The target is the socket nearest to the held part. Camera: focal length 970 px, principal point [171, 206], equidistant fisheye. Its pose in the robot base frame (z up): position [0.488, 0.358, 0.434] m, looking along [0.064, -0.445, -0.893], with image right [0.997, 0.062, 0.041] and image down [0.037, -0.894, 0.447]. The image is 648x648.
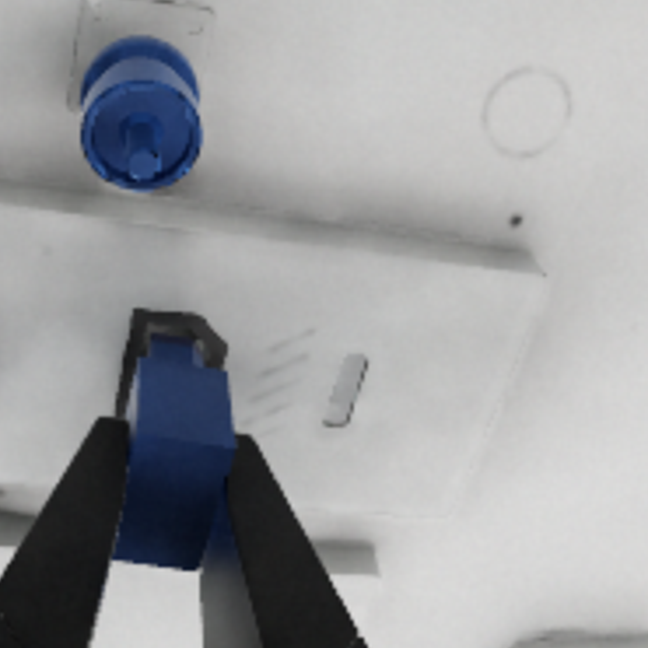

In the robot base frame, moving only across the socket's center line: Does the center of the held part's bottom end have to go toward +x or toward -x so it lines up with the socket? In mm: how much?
0.7 mm +x

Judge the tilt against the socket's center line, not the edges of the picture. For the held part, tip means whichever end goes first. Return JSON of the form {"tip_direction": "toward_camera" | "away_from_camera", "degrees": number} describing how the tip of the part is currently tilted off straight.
{"tip_direction": "away_from_camera", "degrees": 3}

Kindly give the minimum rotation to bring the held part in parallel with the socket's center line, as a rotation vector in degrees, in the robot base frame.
[3, 2, 0]

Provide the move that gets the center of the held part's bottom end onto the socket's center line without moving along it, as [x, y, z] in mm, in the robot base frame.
[0.7, -1.5, 0.0]

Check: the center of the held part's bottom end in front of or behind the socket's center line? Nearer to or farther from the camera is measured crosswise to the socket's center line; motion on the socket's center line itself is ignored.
in front

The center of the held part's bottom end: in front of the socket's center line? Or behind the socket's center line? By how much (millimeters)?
1.5 mm in front
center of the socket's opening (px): [170, 378]
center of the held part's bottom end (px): [166, 384]
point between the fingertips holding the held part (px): [160, 448]
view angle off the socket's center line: 37°
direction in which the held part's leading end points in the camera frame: [-0.01, -0.40, 0.92]
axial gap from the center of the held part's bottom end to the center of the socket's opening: 3.6 mm
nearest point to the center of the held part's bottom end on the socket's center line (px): [171, 392]
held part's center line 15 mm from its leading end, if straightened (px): [171, 452]
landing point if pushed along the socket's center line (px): [165, 370]
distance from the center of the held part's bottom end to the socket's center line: 1.6 mm
